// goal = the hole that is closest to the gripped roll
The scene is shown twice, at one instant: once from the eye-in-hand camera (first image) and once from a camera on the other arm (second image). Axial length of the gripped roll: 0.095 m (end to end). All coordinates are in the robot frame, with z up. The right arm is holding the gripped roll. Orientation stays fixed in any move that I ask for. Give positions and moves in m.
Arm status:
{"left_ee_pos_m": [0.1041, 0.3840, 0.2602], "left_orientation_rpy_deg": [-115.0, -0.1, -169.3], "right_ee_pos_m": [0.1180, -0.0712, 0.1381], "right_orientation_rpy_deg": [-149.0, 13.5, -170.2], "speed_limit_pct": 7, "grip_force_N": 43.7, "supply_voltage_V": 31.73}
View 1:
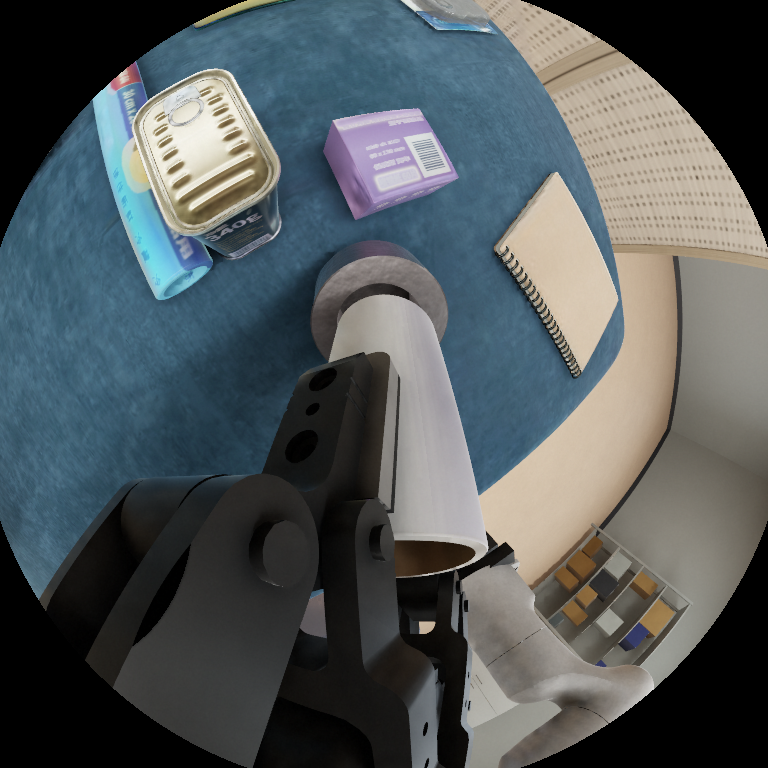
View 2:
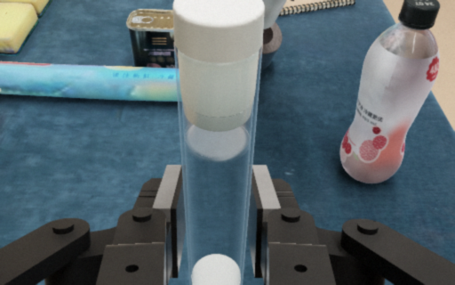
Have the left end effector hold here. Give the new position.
[0.1041, 0.3840, 0.2602]
